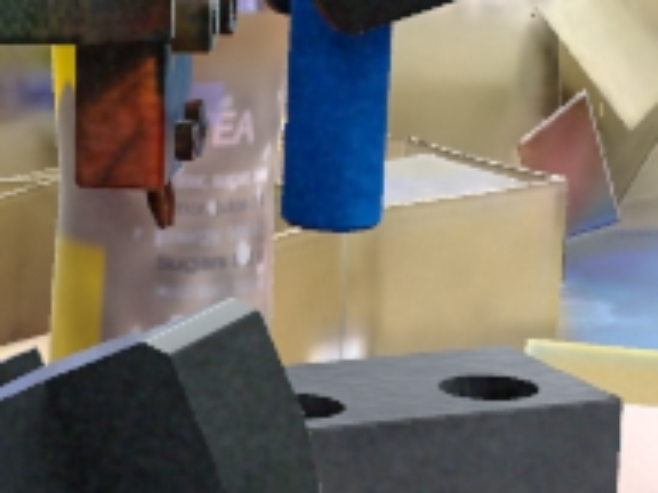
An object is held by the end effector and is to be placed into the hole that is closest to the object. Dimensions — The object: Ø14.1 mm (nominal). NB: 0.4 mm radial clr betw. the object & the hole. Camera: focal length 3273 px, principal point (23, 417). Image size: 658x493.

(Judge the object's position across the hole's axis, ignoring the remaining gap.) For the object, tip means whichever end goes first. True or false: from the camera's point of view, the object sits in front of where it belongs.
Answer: True

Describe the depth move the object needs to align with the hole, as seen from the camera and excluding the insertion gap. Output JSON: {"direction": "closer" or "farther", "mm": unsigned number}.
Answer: {"direction": "farther", "mm": 7.3}

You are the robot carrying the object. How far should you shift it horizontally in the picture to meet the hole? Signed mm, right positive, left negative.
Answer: -4.6 mm

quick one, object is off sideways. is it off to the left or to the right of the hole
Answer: to the right
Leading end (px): (330, 223)
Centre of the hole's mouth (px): (293, 406)
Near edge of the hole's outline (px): (292, 419)
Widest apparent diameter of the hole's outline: 104 px
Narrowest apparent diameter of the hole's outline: 27 px
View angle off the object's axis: 78°
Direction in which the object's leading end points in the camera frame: [-0.03, 0.96, 0.26]
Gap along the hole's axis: 0.0286 m
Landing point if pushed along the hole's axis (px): (324, 420)
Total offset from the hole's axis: 0.0086 m
